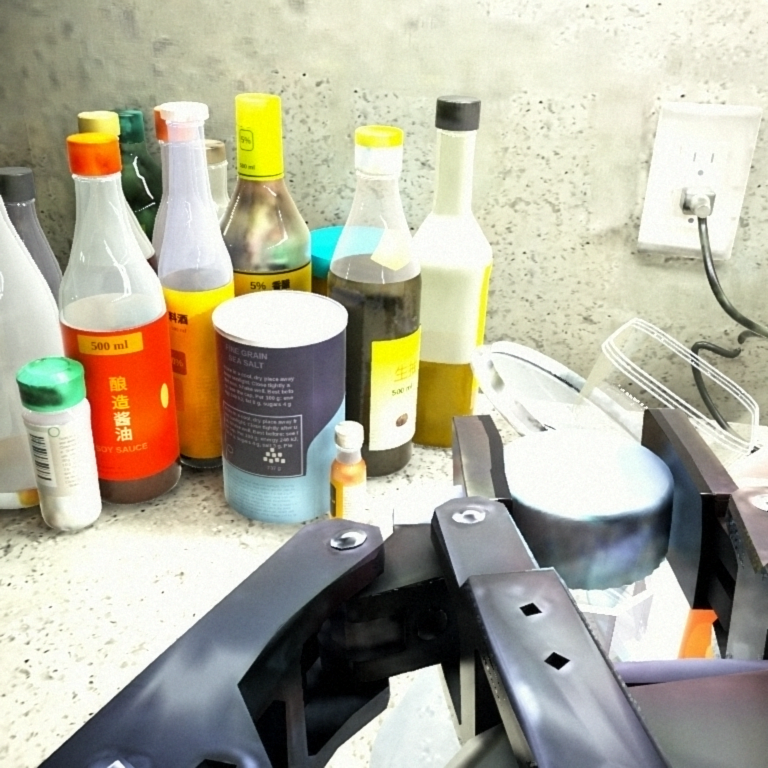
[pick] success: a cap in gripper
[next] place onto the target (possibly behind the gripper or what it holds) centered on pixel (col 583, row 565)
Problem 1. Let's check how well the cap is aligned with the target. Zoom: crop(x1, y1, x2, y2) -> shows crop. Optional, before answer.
crop(400, 380, 730, 710)
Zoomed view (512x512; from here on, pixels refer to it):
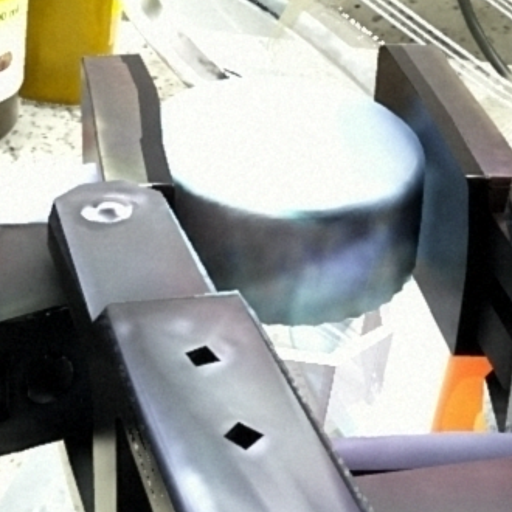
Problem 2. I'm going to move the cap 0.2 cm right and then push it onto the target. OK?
Not yet. Tilt the cap's top 4.4 deg right, pivoting on its bottom. Then make that move, and slide it straight on.
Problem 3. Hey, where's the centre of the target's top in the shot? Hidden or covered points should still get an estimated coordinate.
(284, 288)
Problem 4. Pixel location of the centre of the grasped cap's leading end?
(272, 242)
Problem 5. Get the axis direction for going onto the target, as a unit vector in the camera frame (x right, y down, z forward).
[-0.03, 0.89, 0.45]
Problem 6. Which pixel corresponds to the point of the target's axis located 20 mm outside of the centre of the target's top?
(308, 149)
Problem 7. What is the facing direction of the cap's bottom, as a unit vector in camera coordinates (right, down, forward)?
[0.04, 0.91, 0.42]
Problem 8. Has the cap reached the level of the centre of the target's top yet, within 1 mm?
No
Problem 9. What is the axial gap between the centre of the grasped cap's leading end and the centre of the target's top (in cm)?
0.7 cm
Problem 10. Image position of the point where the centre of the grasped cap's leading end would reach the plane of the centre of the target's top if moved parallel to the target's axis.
(265, 286)
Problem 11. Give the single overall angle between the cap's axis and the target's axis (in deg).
4.5 deg
